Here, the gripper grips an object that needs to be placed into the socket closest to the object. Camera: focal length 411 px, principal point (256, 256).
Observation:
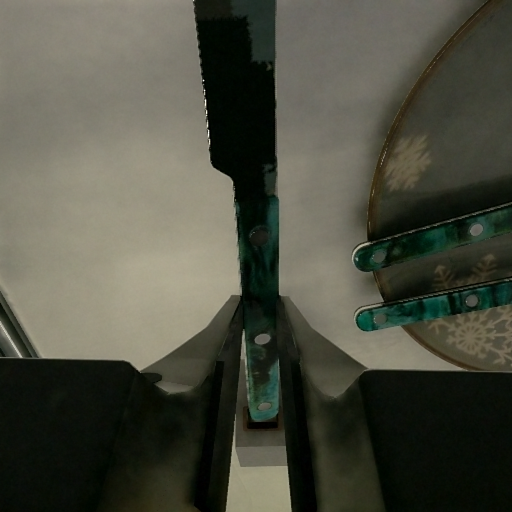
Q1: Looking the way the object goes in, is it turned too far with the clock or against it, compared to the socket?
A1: Against it

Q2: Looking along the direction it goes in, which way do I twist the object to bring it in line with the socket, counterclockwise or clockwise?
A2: Twist it 10.7° clockwise.

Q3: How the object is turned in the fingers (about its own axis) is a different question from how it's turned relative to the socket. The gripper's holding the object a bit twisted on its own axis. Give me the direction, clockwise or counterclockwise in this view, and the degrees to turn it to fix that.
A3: Clockwise, 12.7°

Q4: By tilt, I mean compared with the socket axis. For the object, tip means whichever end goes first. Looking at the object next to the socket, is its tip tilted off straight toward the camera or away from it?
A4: Its tip is tilted off toward the camera.

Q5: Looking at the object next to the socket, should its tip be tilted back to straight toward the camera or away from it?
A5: Its tip should be tilted back away from the camera.

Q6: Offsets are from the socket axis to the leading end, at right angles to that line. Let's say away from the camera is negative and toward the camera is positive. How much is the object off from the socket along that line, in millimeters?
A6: -2 mm
